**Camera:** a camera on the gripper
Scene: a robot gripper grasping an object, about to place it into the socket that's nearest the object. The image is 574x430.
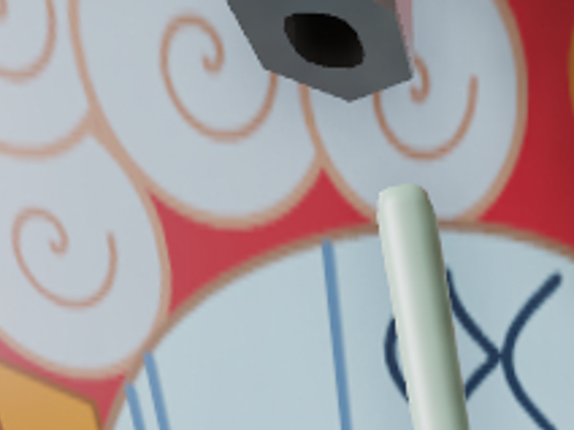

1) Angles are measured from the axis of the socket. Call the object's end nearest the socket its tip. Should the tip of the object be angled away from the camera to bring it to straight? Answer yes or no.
no
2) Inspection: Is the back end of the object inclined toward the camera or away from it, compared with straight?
The back end is inclined 7° toward the camera.
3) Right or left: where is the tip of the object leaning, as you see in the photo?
left
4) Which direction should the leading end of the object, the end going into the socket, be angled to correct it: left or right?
right
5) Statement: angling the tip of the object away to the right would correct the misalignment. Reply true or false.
true
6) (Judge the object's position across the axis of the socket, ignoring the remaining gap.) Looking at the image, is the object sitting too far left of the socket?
No
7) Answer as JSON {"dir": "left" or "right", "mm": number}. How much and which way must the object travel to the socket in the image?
{"dir": "left", "mm": 7}
